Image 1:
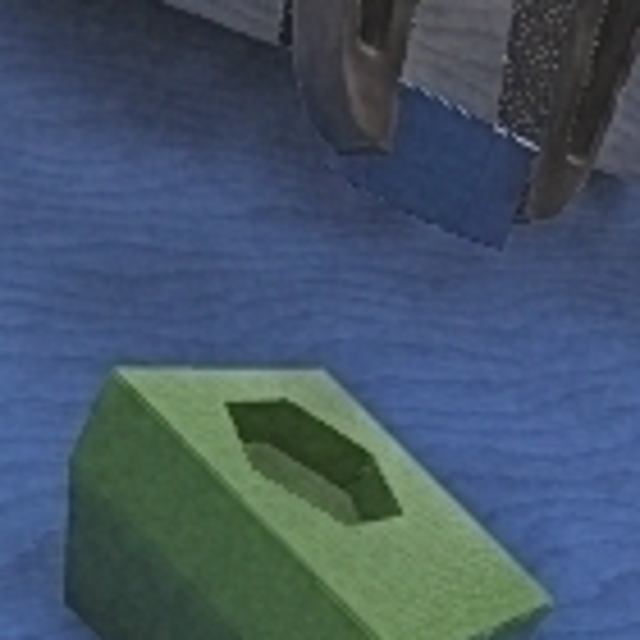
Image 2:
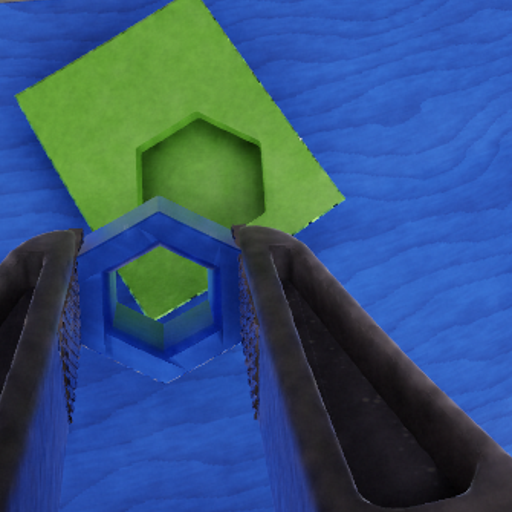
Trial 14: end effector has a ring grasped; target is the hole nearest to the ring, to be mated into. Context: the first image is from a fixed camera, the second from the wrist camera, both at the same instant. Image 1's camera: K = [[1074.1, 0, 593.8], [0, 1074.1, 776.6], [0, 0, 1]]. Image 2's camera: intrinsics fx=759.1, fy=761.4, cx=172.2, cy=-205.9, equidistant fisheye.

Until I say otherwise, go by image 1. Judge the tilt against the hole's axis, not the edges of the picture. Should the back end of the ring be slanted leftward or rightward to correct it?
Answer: It should be slanted rightward.
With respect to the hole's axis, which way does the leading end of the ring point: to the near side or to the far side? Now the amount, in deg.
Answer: Near side, 8.9°
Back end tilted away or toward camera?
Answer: away
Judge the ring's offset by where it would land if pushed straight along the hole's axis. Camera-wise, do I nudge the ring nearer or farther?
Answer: nearer
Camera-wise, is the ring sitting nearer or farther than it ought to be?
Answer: farther
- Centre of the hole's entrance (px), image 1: (317, 460)
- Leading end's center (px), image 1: (416, 209)
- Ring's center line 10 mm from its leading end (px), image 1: (443, 121)
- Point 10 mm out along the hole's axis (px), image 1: (355, 396)
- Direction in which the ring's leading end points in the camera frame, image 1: [-0.40, 0.80, 0.45]
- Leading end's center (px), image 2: (161, 275)
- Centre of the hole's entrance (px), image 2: (199, 180)
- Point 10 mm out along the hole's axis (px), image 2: (195, 175)
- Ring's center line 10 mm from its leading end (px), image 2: (162, 296)
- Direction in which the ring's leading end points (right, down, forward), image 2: [-0.02, 0.35, 0.94]
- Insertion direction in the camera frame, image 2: [0.10, 0.56, 0.82]
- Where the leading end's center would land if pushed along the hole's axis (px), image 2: (180, 269)
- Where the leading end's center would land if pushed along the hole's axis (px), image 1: (309, 395)
